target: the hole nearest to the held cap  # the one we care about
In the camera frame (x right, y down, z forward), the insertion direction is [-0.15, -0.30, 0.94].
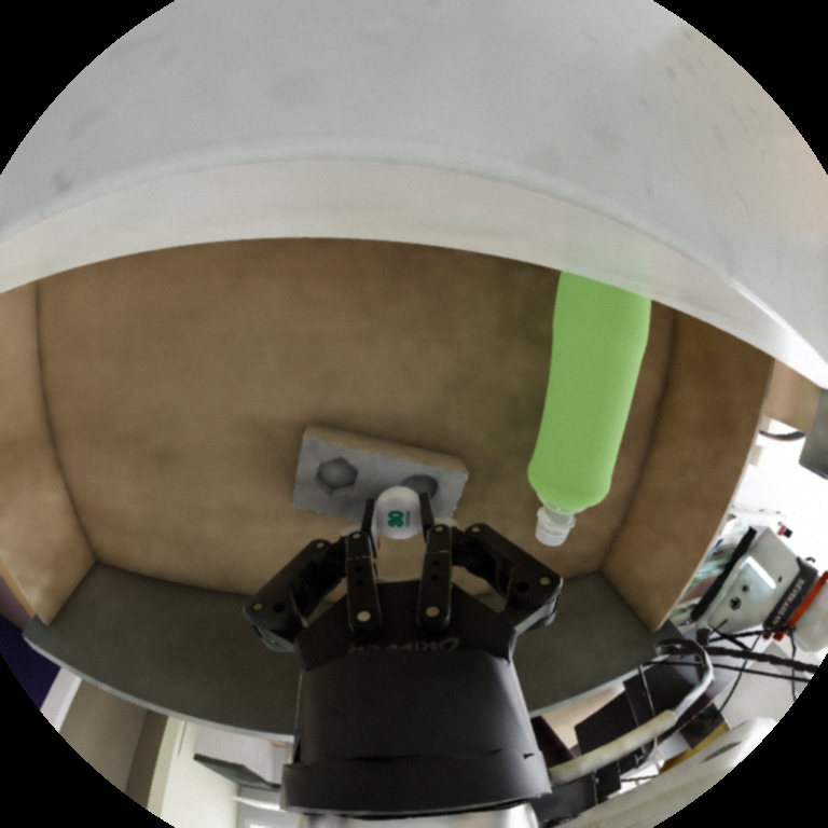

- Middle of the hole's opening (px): x=417, y=494
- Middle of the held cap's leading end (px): x=399, y=507
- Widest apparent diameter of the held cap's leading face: 46 px
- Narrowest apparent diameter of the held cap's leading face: 41 px
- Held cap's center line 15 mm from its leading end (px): x=399, y=518
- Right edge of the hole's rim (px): x=440, y=488
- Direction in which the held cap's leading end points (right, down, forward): [-0.06, -0.18, 0.98]
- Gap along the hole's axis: 8.7 mm
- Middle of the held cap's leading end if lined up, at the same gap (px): x=419, y=501
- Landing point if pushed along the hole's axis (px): x=397, y=500

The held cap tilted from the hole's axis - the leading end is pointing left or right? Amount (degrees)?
Right, 4°

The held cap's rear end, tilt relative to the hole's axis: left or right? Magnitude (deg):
Left, 4°

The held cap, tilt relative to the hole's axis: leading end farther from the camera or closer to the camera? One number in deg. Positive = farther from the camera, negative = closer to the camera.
8

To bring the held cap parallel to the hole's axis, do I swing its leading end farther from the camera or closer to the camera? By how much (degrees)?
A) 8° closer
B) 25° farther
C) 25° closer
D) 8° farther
A
